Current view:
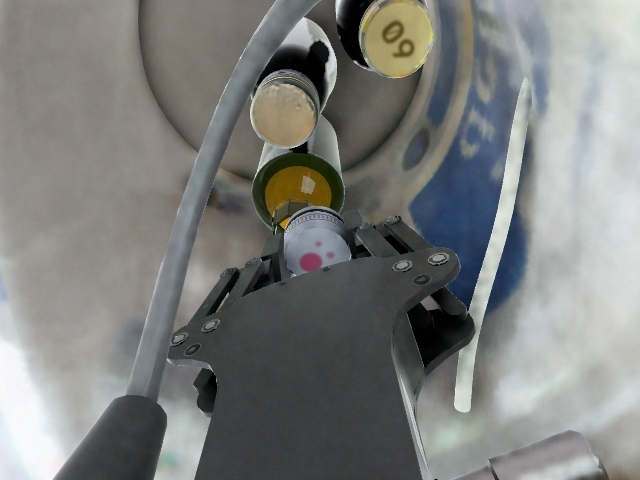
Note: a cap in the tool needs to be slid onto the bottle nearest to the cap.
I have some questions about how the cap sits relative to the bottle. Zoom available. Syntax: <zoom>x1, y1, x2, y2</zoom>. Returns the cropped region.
<zoom>210, 120, 380, 290</zoom>
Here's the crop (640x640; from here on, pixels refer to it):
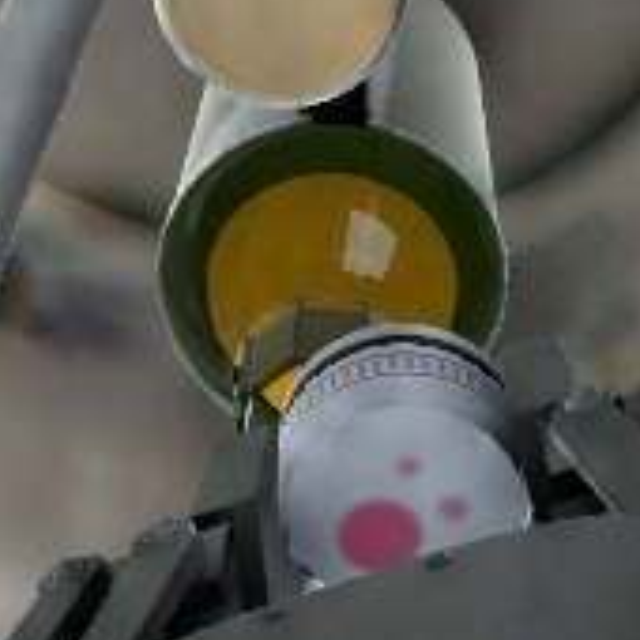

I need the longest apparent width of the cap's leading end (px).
240

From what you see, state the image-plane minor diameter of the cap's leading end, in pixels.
209

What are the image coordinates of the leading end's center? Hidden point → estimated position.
(400, 432)

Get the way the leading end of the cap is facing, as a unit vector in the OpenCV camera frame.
[-0.04, -0.49, 0.87]

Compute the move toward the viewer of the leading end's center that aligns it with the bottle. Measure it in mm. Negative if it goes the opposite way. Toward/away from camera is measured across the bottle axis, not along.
-3.8

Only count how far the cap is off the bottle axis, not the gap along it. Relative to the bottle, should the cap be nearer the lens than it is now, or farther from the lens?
Farther

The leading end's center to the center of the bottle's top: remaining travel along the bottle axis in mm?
4.0 mm

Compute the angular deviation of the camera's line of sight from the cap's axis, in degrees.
29

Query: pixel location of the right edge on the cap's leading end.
(519, 435)

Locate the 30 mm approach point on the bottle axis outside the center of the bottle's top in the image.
(311, 590)

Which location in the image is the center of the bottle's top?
(323, 435)

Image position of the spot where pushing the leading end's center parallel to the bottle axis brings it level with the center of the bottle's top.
(400, 413)

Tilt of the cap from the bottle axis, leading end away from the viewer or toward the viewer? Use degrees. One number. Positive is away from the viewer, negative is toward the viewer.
+5

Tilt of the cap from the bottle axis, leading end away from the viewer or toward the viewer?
Away
